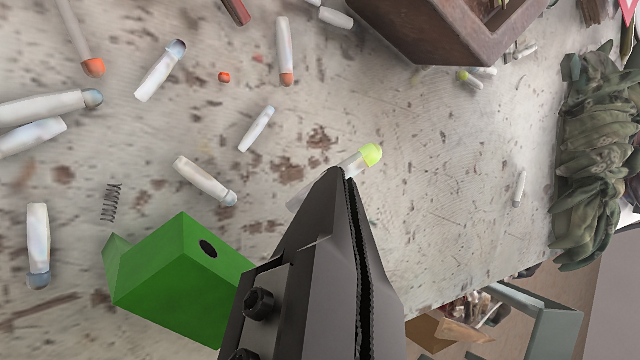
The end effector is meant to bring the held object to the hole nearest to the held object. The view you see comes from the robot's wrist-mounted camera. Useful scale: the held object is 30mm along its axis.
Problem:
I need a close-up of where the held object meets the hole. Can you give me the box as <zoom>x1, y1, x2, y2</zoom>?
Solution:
<zoom>150, 110, 390, 350</zoom>
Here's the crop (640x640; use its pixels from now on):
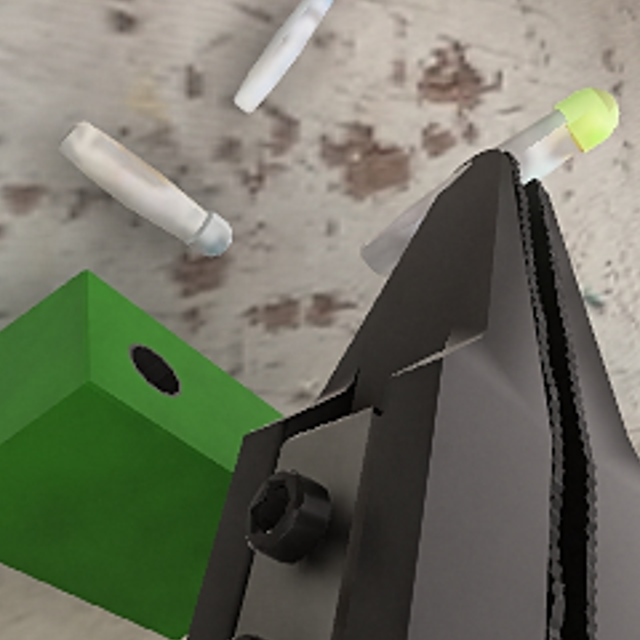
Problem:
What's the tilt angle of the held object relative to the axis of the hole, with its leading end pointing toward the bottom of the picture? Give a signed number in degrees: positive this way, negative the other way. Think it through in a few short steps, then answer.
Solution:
Leading end at (370, 265)
30 mm back along its center line: (612, 98)
If it were straight, that would be at (609, 95)
The difference has a component of 4.7 px toward the bottom of the picture
At about 9.93 px/mm, that's 4.7 / 9.93 = 0.5 mm
Its tail end leans asin(0.5 / 30) = 1° that way, so its leading end points toward the top of the picture
Answer: -1
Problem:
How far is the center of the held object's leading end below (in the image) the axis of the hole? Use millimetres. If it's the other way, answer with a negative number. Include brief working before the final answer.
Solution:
Leading end at (370, 265), hole at (155, 370)
Gap along the axis ≈ 26.6 mm
Pushed straight in, it lands at (169, 409)
Its miss has a component of 39.5 px toward the bottom of the picture
Scale that way ≈ 9.32 px/mm
Offset = 39.5 / 9.32 = 4.2 mm
Answer: +4.2
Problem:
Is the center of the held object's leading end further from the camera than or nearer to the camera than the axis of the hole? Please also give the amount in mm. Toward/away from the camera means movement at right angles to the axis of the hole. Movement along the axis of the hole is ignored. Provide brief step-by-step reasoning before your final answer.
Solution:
Leading end at (370, 265), hole at (155, 370)
Gap along the axis ≈ 26.6 mm
Pushed straight in, it lands at (169, 409)
Its miss has a component of 12.0 px nearer to the camera
Scale that way ≈ 4.25 px/mm
Offset = 12.0 / 4.25 = 2.8 mm
Answer: Nearer, 2.8 mm
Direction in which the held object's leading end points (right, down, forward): [-0.82, 0.57, 0.10]
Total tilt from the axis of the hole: 1 degree
